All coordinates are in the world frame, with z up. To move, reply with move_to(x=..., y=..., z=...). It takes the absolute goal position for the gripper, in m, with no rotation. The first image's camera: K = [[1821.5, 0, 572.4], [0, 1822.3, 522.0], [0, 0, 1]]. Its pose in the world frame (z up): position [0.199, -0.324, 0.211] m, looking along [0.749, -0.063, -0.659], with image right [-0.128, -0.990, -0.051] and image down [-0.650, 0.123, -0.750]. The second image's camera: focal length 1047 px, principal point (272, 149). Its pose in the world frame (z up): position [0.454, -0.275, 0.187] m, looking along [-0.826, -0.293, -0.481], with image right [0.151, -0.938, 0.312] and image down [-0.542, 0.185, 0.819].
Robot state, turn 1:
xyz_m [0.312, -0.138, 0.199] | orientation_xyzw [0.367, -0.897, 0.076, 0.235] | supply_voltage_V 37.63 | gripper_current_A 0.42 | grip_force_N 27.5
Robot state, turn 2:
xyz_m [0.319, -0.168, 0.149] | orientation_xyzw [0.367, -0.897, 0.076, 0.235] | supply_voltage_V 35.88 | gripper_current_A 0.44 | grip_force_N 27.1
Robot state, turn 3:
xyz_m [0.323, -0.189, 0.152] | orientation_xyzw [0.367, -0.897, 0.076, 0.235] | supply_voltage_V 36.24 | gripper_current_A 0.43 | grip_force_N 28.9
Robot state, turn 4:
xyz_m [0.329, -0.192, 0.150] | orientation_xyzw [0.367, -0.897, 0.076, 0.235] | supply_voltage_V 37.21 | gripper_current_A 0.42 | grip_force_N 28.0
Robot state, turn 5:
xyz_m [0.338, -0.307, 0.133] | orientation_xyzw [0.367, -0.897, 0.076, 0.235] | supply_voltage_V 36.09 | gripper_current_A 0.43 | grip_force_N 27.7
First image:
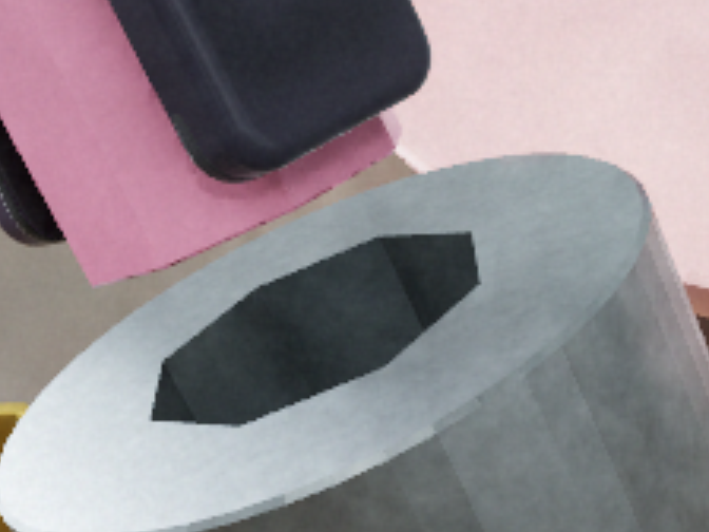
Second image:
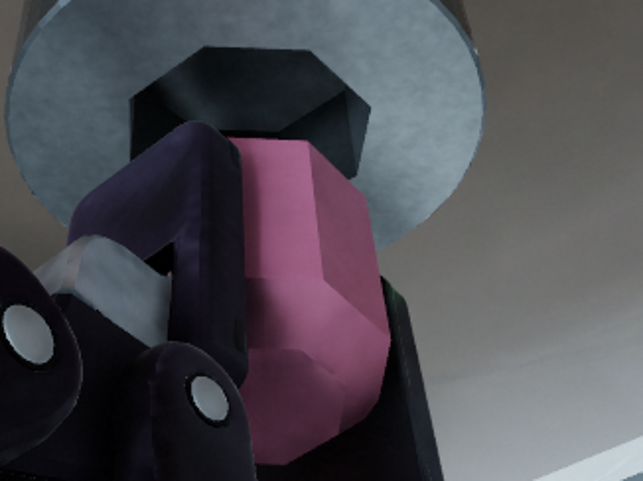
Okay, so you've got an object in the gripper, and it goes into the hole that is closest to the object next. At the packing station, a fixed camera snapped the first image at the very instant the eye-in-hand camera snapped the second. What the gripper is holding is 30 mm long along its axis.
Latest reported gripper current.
0.43 A

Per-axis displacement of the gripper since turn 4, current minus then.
[0.009, -0.115, -0.017]

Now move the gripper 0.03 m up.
move_to(x=0.338, y=-0.307, z=0.163)

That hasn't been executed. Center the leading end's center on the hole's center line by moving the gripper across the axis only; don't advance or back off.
move_to(x=0.341, y=-0.307, z=0.132)
